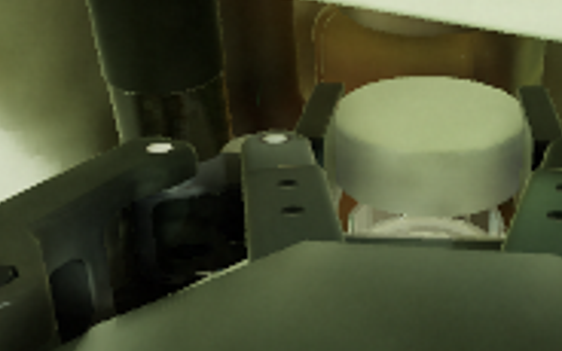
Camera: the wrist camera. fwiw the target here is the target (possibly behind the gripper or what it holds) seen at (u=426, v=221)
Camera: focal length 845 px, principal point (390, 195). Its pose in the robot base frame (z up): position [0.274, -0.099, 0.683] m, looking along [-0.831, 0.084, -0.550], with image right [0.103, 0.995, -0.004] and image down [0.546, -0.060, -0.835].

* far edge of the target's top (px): (427, 179)
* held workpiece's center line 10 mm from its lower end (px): (429, 126)
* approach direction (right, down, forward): [0.00, 0.84, 0.55]
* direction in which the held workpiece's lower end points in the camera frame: [0.00, 0.88, 0.48]
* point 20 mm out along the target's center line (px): (428, 142)
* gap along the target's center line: 13.4 mm
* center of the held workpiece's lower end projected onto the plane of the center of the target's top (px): (427, 221)
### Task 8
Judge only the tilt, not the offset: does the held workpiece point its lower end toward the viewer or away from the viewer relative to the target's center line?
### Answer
toward
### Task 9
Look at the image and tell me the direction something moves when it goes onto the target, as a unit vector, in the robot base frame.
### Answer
[0.00, 0.00, -1.00]
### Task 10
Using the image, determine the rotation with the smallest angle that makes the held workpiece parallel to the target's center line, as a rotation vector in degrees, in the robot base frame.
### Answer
[1, 4, 0]
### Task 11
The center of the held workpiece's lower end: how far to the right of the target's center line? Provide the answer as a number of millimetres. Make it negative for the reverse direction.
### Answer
0.2
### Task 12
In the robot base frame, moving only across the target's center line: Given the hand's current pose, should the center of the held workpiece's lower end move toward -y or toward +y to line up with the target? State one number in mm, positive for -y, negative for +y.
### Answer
0.2
